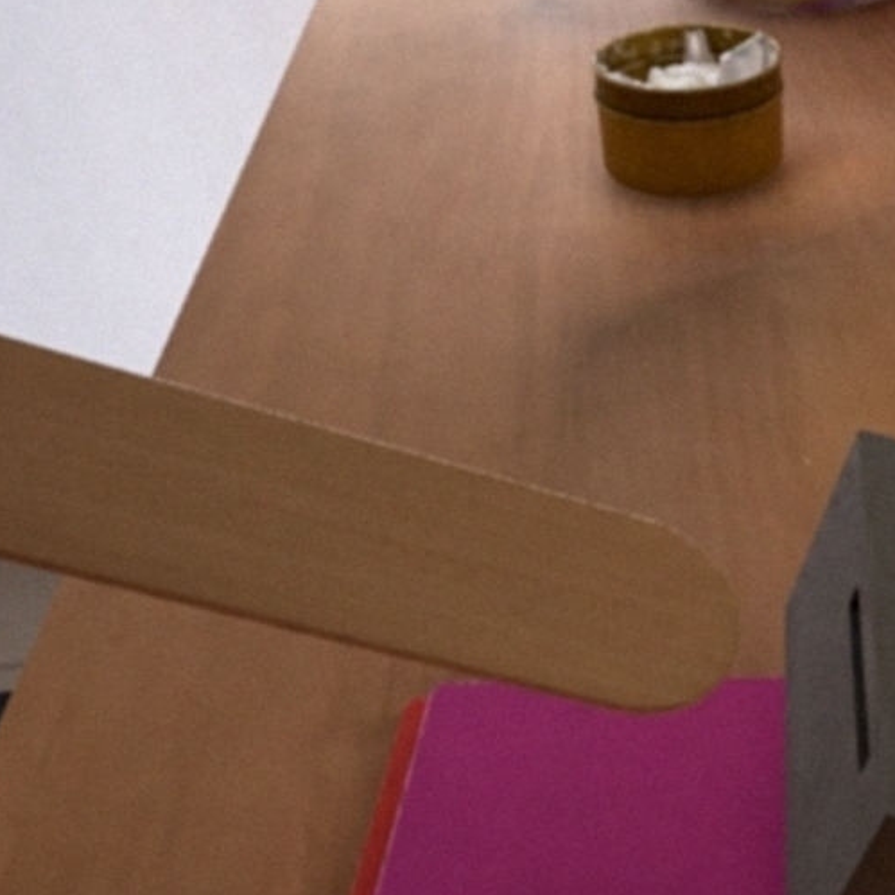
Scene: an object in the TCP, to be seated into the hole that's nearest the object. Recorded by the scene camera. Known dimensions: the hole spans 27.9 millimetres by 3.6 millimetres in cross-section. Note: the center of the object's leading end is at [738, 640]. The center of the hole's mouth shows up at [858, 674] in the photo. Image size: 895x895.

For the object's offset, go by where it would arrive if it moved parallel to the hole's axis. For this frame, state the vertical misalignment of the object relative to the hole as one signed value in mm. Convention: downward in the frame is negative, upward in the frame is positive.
+1 mm
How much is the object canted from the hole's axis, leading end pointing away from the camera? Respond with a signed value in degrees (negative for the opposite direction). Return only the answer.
3
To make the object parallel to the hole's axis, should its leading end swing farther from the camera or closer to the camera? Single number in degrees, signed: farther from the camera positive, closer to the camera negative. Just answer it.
-3
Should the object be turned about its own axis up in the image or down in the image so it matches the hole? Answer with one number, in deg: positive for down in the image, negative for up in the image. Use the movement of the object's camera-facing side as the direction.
-12
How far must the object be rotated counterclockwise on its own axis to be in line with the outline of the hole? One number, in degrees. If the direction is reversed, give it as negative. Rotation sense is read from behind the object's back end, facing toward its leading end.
12
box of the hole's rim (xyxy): [848, 582, 870, 778]
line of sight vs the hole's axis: 75°
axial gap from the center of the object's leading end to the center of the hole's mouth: 14 mm
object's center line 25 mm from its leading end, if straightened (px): [523, 593]
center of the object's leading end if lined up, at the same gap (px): [741, 649]
